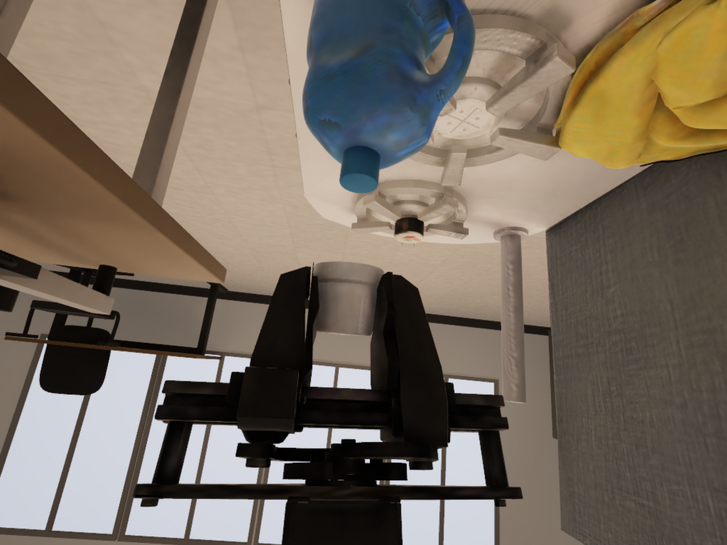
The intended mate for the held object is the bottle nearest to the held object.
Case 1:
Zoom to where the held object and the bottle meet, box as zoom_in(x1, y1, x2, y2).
zoom_in(210, 140, 440, 370)
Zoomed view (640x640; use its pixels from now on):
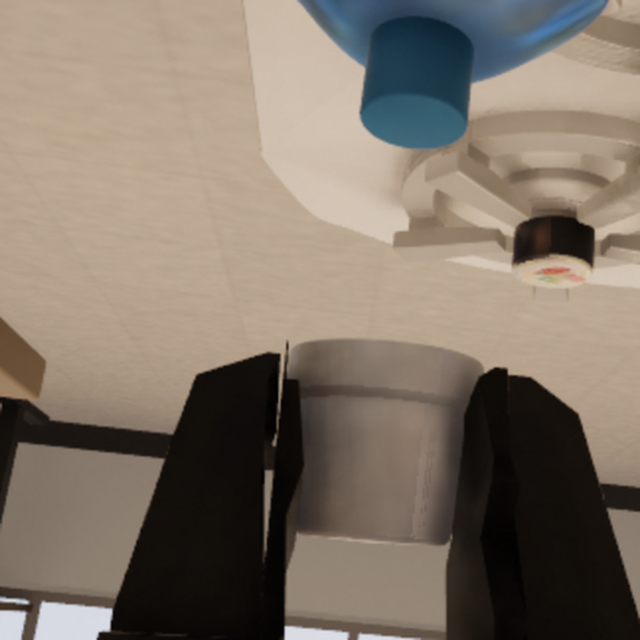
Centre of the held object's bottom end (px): [387, 358]
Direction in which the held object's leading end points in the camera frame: [0.08, -0.98, 0.18]
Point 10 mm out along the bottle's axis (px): [405, 188]
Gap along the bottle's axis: 35.4 mm
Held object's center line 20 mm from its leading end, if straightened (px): [370, 510]
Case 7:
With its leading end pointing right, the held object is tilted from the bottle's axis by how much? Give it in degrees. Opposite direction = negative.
-1
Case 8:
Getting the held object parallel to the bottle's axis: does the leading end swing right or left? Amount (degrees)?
Right, 1°
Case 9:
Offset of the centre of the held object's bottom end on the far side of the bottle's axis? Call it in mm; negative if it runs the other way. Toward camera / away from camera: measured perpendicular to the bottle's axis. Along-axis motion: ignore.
-1.9
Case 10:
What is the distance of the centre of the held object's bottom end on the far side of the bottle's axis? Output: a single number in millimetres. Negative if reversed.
-1.9
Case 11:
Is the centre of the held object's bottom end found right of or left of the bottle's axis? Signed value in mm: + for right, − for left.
0.1
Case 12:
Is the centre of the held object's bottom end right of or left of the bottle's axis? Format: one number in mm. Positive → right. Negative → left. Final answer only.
0.1
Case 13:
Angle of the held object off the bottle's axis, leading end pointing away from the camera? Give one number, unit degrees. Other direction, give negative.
-5
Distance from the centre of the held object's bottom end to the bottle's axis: 2.0 mm
